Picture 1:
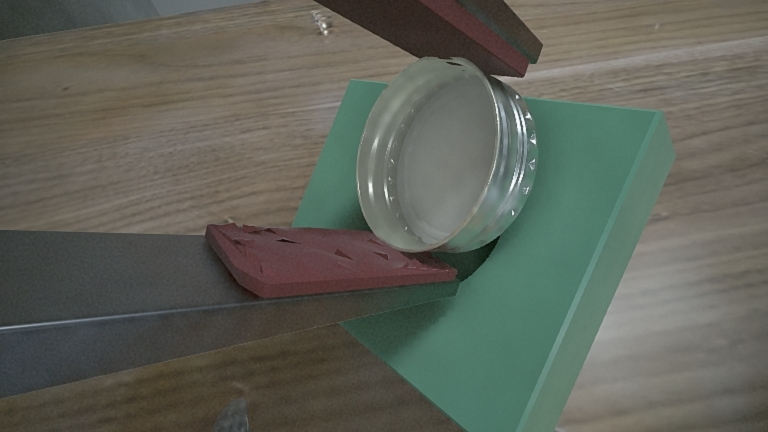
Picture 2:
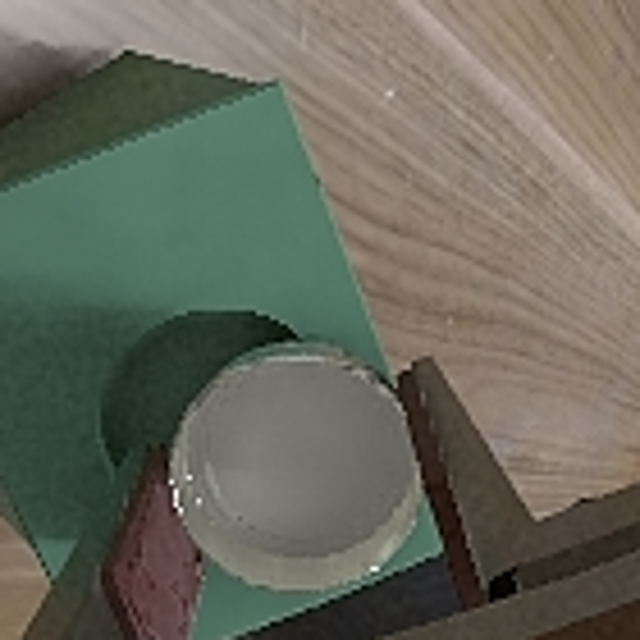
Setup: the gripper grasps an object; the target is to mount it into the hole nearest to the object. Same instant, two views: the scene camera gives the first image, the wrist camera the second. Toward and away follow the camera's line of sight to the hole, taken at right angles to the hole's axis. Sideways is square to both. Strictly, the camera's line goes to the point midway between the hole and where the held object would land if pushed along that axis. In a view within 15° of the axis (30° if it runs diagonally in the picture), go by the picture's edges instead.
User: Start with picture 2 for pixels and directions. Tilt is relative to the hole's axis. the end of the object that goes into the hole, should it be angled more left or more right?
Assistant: left
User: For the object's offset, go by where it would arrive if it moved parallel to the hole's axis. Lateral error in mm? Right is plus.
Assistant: 11.0 mm
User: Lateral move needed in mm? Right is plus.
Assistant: -11.0 mm
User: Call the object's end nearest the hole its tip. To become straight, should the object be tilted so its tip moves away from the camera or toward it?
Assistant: It should be tilted so its tip moves toward the camera.
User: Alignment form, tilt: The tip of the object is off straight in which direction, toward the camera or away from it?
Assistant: The tip is off straight by 6° away from the camera.
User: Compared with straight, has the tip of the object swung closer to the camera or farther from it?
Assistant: farther
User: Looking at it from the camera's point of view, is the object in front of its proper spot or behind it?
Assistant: behind
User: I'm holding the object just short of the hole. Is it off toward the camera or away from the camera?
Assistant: It's off away from the camera.
